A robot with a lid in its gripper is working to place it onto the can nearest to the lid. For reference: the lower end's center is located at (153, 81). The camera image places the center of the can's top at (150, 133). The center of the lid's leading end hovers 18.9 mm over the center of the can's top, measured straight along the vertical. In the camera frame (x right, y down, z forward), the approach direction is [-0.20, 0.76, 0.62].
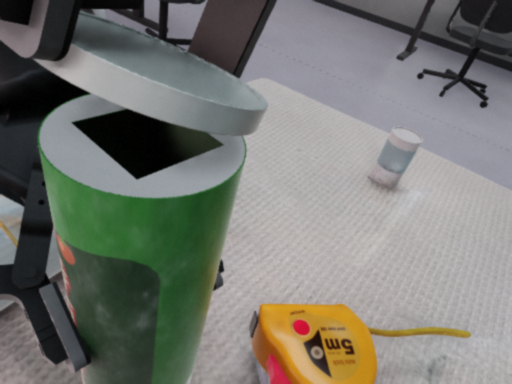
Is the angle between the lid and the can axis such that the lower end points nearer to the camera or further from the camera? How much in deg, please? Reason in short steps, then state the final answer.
If it were straight, the lid would be seen about 66° from end-on
It's seen about 77° from end-on
Its top leans 77 - 66 = 11° further from the camera, so its lower end points nearer to the camera
=> 11 degrees nearer
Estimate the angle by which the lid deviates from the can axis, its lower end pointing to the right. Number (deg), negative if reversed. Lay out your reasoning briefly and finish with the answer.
Lower end at (153, 81)
10 mm back along its center line: (163, 49)
If it were straight, that would be at (154, 48)
The difference has a component of 9.4 px to the right
At about 3.62 px/mm, that's 9.4 / 3.62 = 2.6 mm
Its top leans asin(2.6 / 10) = 15° that way, so its lower end points to the left
=> -15
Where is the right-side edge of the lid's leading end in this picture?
(254, 119)
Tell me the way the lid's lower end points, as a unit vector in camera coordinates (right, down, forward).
[-0.40, 0.83, 0.37]
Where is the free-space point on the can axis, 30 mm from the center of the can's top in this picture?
(153, 42)
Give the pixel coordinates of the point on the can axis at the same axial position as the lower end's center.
(152, 79)
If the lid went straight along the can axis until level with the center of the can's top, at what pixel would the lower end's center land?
(151, 135)
